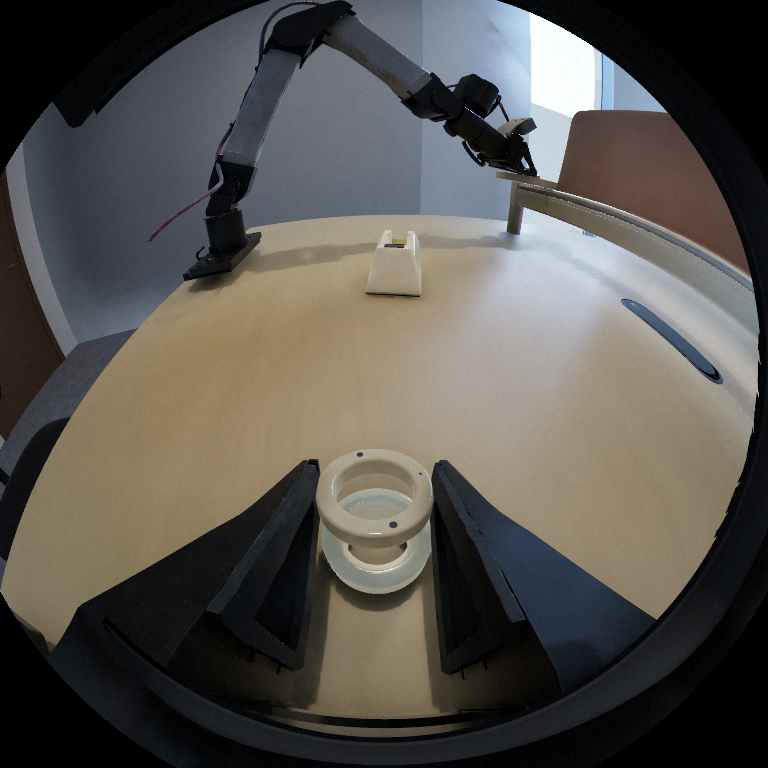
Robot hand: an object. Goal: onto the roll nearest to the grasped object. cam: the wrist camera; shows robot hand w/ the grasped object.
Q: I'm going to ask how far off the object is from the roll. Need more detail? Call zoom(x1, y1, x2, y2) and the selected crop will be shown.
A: zoom(250, 420, 490, 660)
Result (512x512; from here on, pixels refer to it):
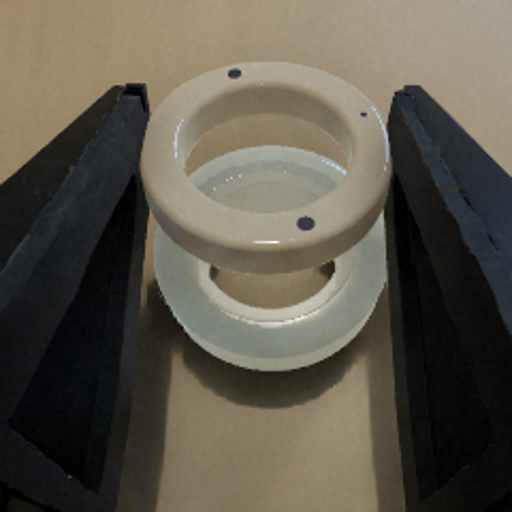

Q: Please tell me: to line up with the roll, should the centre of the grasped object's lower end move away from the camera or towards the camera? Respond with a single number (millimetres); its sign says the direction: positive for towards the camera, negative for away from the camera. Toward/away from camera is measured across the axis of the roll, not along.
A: 3.9

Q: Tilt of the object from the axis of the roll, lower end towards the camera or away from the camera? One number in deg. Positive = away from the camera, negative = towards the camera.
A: -12

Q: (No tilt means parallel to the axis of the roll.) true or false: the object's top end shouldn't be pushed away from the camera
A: true

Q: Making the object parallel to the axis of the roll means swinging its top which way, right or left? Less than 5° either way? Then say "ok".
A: ok
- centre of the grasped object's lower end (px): (266, 174)
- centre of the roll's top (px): (270, 242)
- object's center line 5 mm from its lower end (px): (266, 154)
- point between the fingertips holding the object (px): (266, 118)
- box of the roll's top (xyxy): [154, 143, 388, 355]
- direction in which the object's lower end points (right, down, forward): [-0.01, 0.88, 0.48]
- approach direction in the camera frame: [0.00, 0.76, 0.65]
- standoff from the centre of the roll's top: 20.7 mm
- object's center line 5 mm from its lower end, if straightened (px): (265, 160)
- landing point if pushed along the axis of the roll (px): (269, 223)
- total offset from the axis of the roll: 3.9 mm
